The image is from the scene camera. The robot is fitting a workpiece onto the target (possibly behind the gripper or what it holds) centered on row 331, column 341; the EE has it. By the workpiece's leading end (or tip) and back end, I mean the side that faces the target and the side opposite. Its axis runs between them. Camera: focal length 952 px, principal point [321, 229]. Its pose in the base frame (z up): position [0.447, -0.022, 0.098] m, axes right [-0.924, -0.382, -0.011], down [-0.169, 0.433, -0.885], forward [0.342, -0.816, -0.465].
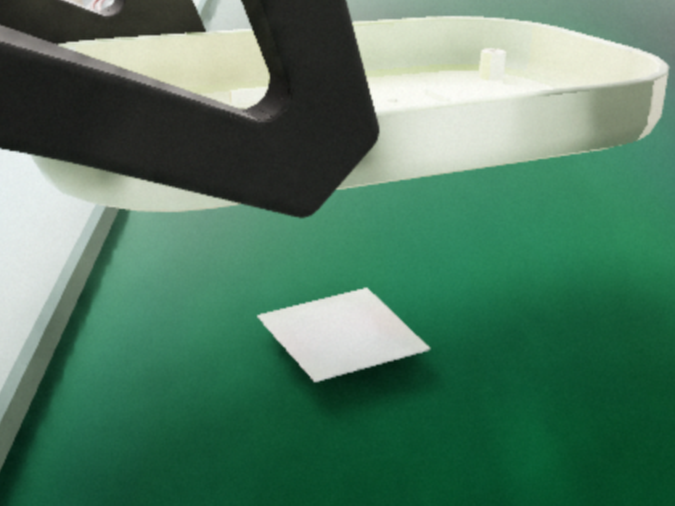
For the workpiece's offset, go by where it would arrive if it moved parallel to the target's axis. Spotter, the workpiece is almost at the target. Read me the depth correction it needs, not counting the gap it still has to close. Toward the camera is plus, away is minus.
-1.4 mm
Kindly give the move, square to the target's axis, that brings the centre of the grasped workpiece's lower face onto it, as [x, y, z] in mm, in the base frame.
[1.0, -1.2, 0.0]
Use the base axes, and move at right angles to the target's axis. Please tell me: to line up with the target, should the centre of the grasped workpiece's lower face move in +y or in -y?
-y
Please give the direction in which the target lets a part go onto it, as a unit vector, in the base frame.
[0.00, 0.00, -1.00]
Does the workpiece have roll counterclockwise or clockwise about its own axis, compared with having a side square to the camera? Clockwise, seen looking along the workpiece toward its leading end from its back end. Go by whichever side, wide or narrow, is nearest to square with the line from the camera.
counterclockwise
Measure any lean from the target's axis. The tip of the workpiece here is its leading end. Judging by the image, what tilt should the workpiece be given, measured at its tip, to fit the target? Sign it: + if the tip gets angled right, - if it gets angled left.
2°
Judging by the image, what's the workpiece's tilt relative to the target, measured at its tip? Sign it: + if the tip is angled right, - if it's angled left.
-2°
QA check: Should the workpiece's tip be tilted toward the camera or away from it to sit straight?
The tip should be tilted 5° away from the camera.
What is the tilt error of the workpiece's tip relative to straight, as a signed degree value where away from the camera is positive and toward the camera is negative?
-5°
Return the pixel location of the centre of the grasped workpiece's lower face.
[344, 129]
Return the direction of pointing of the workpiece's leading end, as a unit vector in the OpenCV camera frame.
[-0.02, 0.92, 0.38]
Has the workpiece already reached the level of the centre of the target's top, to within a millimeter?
no
